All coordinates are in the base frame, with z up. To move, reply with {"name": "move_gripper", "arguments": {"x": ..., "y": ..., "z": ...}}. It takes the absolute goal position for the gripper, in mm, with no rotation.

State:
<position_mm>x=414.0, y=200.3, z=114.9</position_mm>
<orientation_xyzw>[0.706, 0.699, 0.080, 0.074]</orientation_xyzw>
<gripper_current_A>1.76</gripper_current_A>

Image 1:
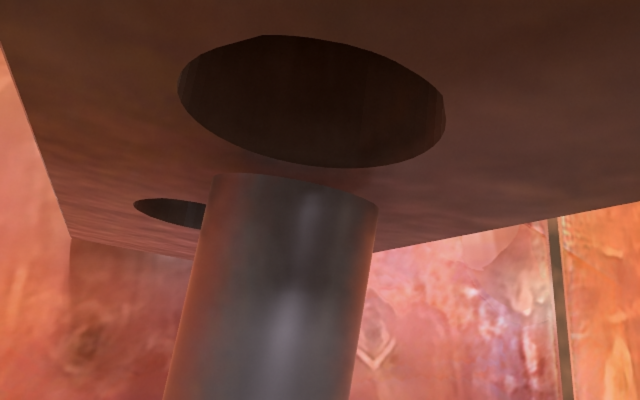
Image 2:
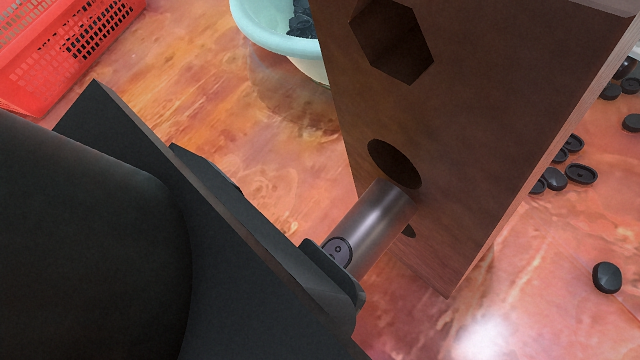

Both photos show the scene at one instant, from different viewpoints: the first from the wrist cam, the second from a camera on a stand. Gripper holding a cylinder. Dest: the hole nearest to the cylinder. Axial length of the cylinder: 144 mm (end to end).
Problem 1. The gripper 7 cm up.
{"name": "move_gripper", "arguments": {"x": 414.0, "y": 200.3, "z": 184.9}}
